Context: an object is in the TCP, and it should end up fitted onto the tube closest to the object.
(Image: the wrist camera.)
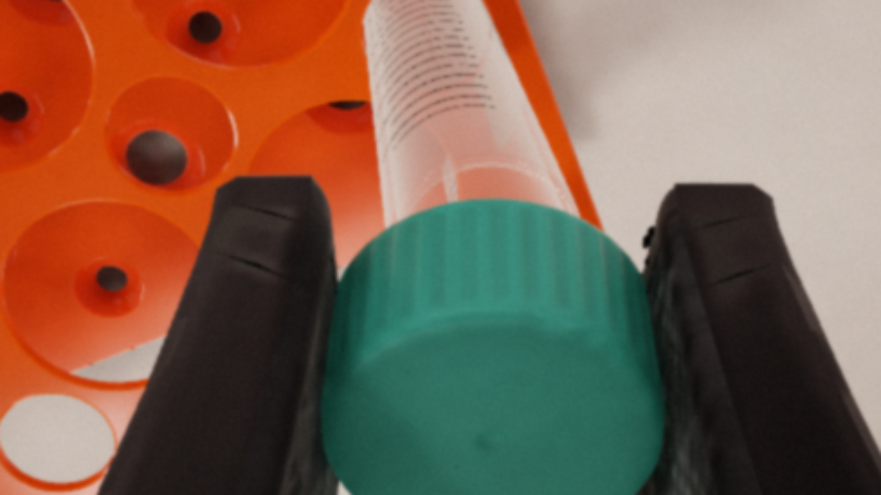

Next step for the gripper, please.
Tilt the object's tail end 8.3° right and 10.2° to the near side, pivoting on its leading end. Shift the object 1.2 mm right and 5.1 mm to the far side. Then slide it straight on.

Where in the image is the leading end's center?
[490, 325]

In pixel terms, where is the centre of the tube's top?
[486, 245]

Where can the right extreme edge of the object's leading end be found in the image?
[651, 301]

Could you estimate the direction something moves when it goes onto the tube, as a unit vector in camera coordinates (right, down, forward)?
[-0.09, -0.41, 0.91]

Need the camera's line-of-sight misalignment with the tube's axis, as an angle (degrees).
27.0

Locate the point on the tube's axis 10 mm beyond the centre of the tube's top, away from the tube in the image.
[501, 301]

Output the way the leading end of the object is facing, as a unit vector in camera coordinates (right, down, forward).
[0.01, -0.59, 0.81]

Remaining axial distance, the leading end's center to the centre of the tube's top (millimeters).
21.8 mm

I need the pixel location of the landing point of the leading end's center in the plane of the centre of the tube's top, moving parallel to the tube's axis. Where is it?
[459, 195]

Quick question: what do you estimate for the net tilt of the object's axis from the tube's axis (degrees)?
13.1
